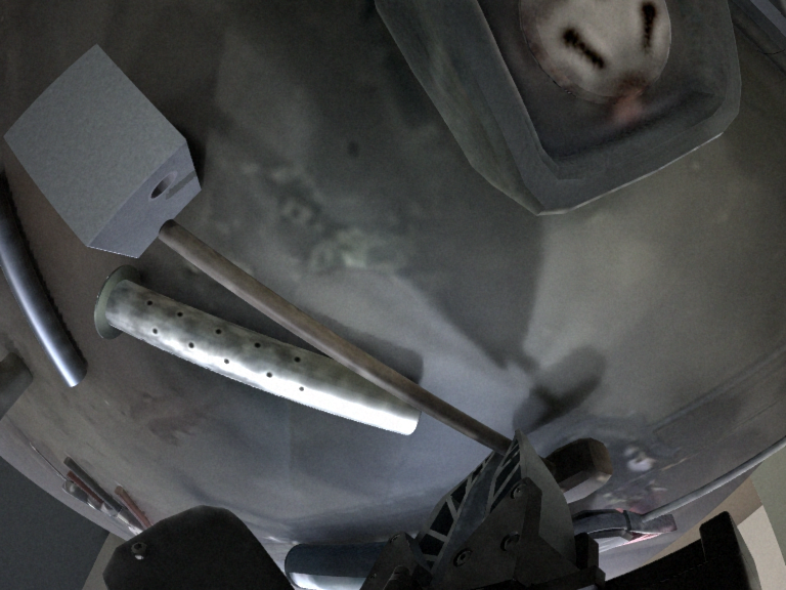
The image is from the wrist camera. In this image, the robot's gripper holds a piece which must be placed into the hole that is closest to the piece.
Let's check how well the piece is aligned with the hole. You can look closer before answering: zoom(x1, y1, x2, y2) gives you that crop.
zoom(80, 130, 240, 290)
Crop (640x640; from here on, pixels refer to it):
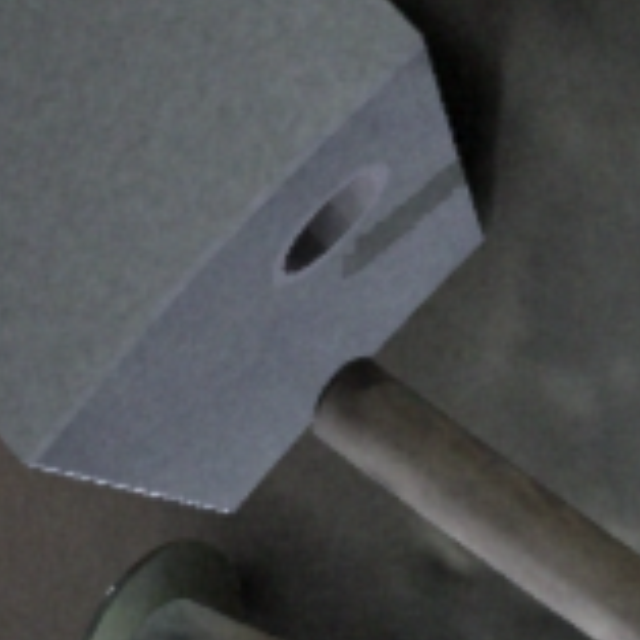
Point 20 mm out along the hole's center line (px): [511, 411]
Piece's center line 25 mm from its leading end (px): [588, 570]
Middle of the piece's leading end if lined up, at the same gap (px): [394, 291]
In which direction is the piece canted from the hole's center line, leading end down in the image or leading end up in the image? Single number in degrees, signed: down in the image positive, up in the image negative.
9
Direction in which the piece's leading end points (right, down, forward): [-0.79, -0.54, -0.28]
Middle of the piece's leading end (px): [334, 390]
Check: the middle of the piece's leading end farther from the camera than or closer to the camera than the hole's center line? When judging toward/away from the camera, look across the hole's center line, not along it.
Farther
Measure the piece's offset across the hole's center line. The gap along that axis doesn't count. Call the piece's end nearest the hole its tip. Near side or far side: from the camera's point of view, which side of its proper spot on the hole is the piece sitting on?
Far side
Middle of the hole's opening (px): [330, 224]
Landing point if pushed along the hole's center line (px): [274, 326]
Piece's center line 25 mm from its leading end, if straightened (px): [558, 614]
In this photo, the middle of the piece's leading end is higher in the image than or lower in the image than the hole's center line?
Lower
